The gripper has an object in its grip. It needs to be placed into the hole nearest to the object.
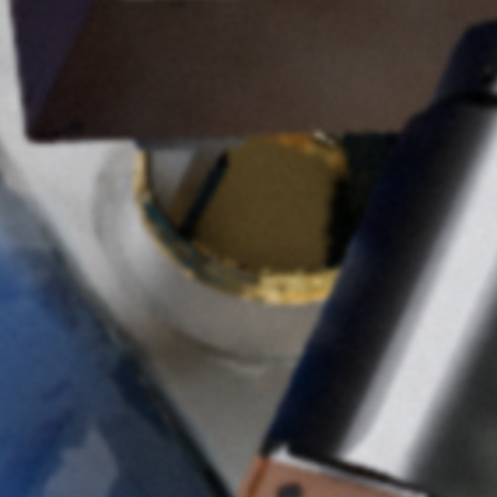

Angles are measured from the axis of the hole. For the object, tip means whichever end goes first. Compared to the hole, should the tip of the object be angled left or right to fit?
Left.
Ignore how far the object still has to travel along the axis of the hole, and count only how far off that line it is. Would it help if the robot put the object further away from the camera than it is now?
Yes
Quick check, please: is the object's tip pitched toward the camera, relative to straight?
Yes
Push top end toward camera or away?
toward
